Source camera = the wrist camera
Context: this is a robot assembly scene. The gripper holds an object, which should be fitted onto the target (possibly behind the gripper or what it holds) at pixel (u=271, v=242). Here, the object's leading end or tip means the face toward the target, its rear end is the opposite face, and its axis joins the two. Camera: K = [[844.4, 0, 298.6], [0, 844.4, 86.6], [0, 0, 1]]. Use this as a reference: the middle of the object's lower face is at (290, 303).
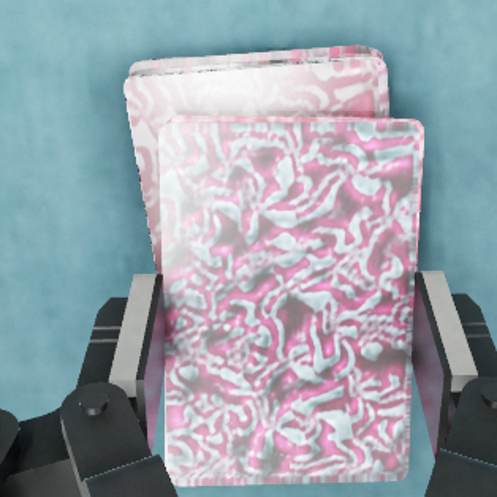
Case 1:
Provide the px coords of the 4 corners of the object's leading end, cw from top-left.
(163, 113), (424, 117), (404, 474), (165, 475)

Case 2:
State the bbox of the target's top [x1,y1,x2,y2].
[121, 56, 402, 399]

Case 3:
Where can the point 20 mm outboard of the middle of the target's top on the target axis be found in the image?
(266, 288)

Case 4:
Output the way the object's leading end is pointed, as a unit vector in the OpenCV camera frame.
[-0.04, -0.19, 0.98]

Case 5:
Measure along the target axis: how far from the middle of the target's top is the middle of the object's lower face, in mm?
12.1 mm

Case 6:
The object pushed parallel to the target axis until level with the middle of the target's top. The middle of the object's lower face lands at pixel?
(292, 274)

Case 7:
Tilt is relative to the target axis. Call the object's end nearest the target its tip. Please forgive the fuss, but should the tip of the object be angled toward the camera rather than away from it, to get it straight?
Yes

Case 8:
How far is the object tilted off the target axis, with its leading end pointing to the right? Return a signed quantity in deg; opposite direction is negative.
-3

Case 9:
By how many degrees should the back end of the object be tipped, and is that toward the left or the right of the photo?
3°, toward the left.

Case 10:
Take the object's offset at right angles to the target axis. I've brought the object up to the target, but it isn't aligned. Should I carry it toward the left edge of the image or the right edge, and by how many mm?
The left edge, 5.7 mm

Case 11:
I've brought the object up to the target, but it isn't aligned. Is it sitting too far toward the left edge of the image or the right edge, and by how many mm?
The right edge, 5.7 mm

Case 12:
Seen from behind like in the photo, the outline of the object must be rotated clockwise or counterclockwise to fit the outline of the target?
counterclockwise

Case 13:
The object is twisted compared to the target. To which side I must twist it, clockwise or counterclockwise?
Counterclockwise

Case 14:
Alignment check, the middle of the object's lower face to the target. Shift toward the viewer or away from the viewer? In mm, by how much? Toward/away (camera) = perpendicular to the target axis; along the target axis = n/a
8.5 mm toward

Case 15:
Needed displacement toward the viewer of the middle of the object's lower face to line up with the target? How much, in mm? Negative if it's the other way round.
8.5
